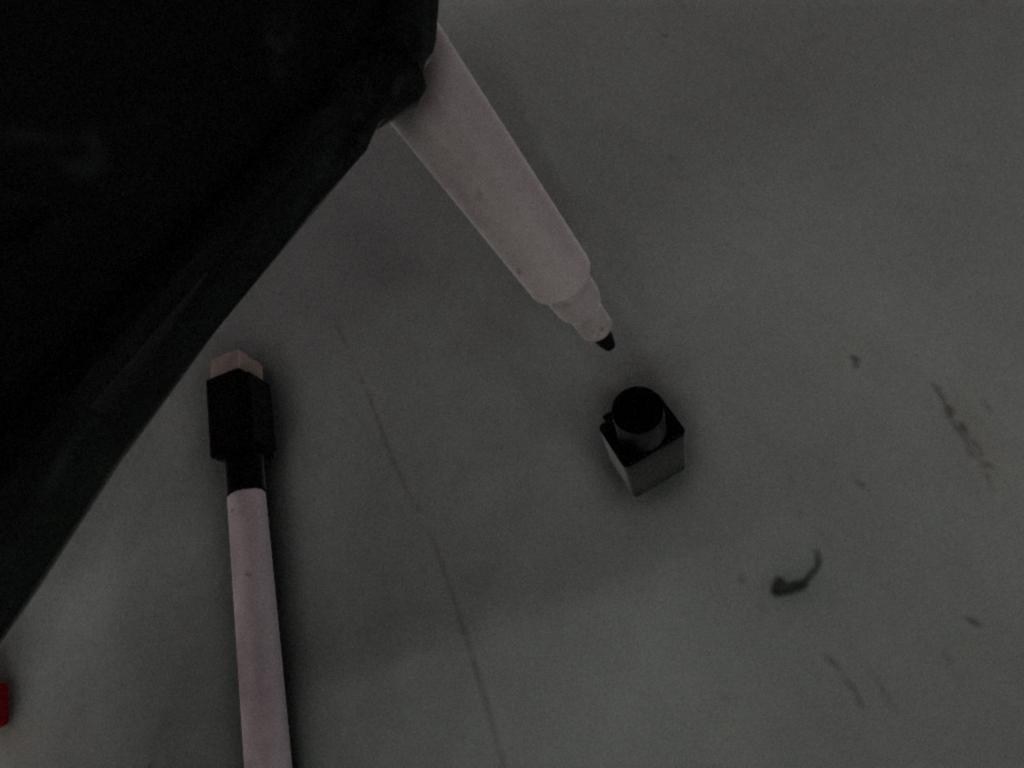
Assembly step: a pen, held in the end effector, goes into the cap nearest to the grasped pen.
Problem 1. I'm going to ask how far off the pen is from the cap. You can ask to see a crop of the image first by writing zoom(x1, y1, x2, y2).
zoom(430, 230, 710, 510)
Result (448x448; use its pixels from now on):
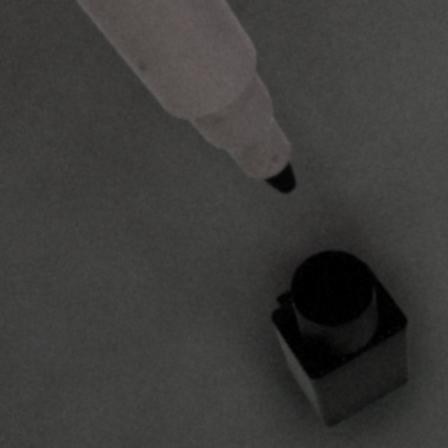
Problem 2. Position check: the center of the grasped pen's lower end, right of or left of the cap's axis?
left
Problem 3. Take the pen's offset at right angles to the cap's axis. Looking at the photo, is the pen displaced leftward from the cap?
Yes
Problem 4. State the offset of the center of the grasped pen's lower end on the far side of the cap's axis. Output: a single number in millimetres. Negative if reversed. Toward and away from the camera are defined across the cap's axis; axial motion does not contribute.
3.9
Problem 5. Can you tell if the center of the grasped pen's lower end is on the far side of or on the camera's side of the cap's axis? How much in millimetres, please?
3.9 mm to the far side
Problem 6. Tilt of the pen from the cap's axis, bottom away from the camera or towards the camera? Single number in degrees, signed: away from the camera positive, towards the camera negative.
-9
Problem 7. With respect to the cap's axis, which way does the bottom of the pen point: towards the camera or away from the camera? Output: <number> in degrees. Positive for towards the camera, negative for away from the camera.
9
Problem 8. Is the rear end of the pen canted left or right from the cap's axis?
left
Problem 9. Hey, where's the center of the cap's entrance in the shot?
(331, 287)
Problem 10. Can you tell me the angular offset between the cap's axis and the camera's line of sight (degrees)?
22
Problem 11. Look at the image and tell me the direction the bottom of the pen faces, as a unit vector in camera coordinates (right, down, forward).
[0.49, 0.47, 0.73]
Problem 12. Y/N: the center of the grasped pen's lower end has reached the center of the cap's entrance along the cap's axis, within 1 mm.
no
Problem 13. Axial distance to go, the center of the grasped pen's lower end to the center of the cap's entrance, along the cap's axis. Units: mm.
18.0 mm
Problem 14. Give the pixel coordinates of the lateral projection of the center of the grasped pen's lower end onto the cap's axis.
(317, 216)
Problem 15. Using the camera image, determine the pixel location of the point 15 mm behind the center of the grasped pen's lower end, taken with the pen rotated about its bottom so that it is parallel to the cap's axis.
(267, 104)
